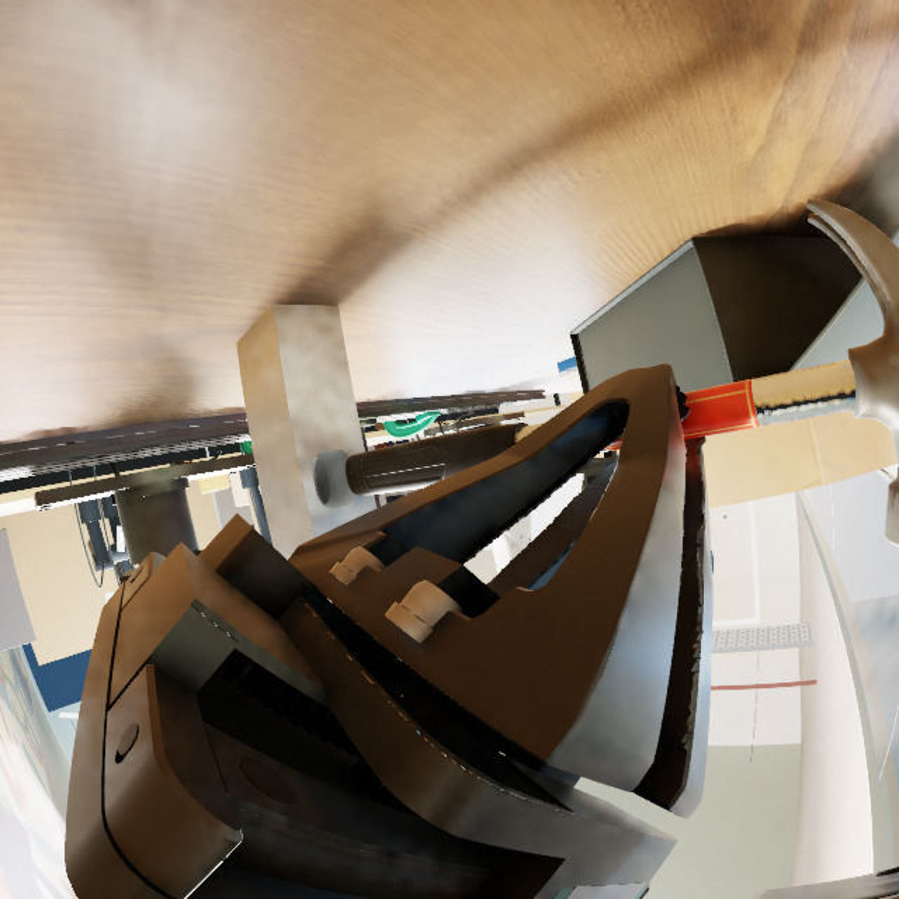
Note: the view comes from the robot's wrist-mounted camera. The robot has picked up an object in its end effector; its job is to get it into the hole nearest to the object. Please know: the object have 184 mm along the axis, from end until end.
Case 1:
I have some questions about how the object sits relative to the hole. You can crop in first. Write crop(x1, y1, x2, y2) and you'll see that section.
crop(280, 360, 490, 570)
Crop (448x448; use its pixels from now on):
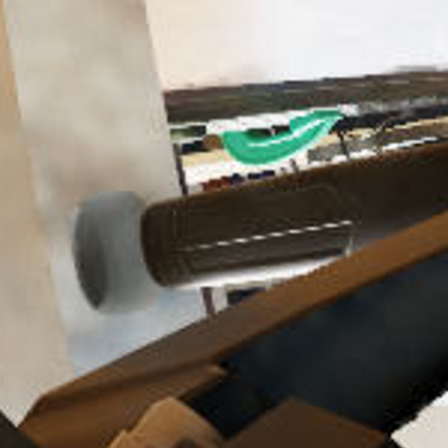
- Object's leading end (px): x=161, y=246
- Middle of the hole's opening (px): x=118, y=252
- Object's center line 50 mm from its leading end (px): x=348, y=213
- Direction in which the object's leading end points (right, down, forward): [-0.69, 0.14, 0.71]
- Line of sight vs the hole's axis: 29.1 degrees
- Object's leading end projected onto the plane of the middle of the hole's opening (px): x=160, y=246
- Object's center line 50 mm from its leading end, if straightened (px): x=343, y=213
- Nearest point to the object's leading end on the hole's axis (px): x=118, y=252
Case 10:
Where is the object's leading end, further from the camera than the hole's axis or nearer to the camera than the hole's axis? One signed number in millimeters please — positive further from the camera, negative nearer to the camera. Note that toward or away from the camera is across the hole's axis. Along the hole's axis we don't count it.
9.0
